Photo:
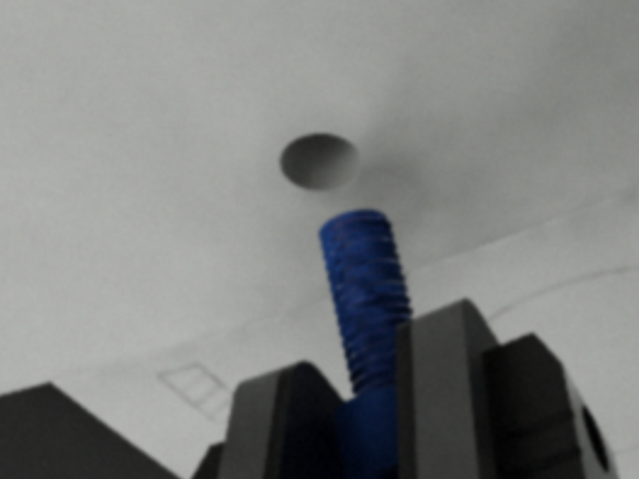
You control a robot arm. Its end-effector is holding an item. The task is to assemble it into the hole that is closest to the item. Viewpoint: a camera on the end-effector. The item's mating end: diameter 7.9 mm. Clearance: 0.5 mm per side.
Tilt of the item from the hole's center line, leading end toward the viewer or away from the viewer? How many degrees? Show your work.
If it were straight, the item would be seen about 49° from end-on
It's seen about 64° from end-on
Its tail end leans 64 - 49 = 15° away from the viewer, so its leading end points toward the viewer
Answer: toward, 15 degrees

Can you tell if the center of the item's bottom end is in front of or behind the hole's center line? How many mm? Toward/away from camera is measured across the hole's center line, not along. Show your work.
Leading end at (354, 227), hole at (320, 164)
Gap along the axis ≈ 7.9 mm
Pushed straight in, it lands at (353, 175)
Its miss has a component of 11.5 px away from the viewer
Scale that way ≈ 6.2 px/mm
Offset = 11.5 / 6.2 = 1.9 mm
Answer: behind, 1.9 mm

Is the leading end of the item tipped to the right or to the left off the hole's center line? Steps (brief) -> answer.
Leading end at (354, 227)
20 mm back along its center line: (394, 400)
If it were straight, that would be at (356, 383)
The difference has a component of 39.8 px to the right
At about 10.3 px/mm, that's 39.8 / 10.3 = 3.9 mm
Its tail end leans asin(3.9 / 20) = 11° that way, so its leading end points to the left
Answer: left

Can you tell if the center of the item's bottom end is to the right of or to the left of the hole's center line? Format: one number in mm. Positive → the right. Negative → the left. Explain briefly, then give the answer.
Leading end at (354, 227), hole at (320, 164)
Gap along the axis ≈ 7.9 mm
Pushed straight in, it lands at (353, 175)
Its miss has a component of 32.6 px to the right
Scale that way ≈ 8.82 px/mm
Offset = 32.6 / 8.82 = 3.7 mm
Answer: 3.7
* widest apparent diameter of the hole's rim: 80 px
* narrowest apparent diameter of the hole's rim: 56 px
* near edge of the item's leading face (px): (356, 209)
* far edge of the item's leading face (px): (352, 243)
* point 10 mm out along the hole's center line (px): (319, 230)
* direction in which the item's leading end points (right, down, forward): [-0.16, -0.77, 0.61]
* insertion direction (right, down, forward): [0.04, -0.60, 0.80]
